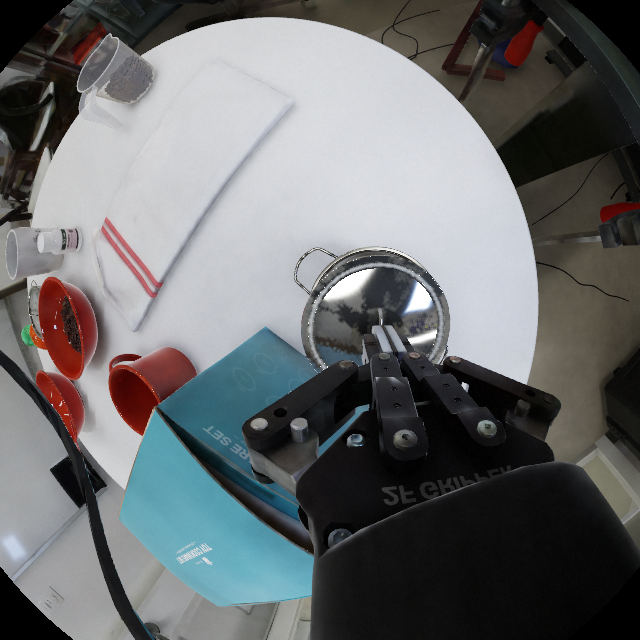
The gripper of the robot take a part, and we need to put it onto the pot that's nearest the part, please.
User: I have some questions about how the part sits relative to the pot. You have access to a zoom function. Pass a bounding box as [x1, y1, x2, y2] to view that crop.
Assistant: [280, 200, 560, 480]
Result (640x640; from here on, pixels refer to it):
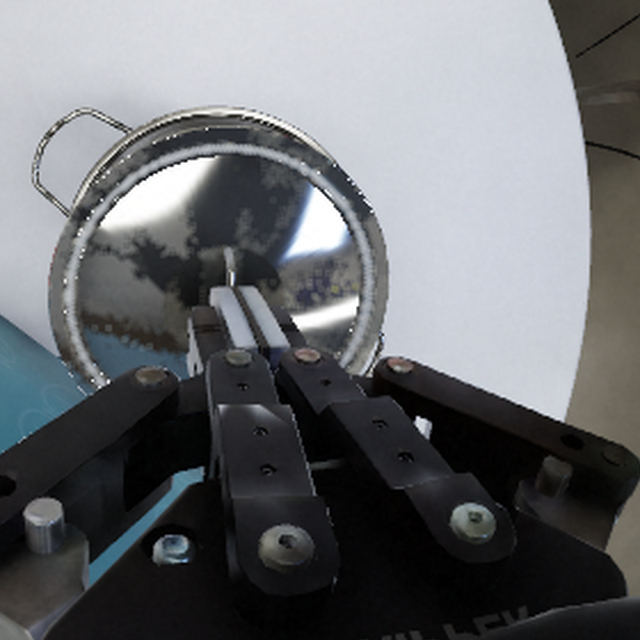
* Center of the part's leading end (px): x=222, y=299
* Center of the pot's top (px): x=217, y=266
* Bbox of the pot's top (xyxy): [62, 105, 372, 410]
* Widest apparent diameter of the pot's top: 310 px
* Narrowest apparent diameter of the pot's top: 301 px
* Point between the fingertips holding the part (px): x=228, y=320
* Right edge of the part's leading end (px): x=365, y=299
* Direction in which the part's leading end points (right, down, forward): [0.06, -0.33, 0.94]
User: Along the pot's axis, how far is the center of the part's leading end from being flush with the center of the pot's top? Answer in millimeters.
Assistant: Unclear when looking along the axis: about 0 to 19 mm. A look from the side would settle it.
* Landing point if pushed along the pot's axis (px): x=221, y=287
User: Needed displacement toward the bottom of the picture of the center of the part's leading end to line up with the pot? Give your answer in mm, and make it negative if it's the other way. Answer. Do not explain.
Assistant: -7
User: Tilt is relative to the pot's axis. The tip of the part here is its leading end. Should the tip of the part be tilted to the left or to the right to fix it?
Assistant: The tip should be tilted to the right.
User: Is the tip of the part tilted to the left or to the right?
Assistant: The tip is tilted to the left.
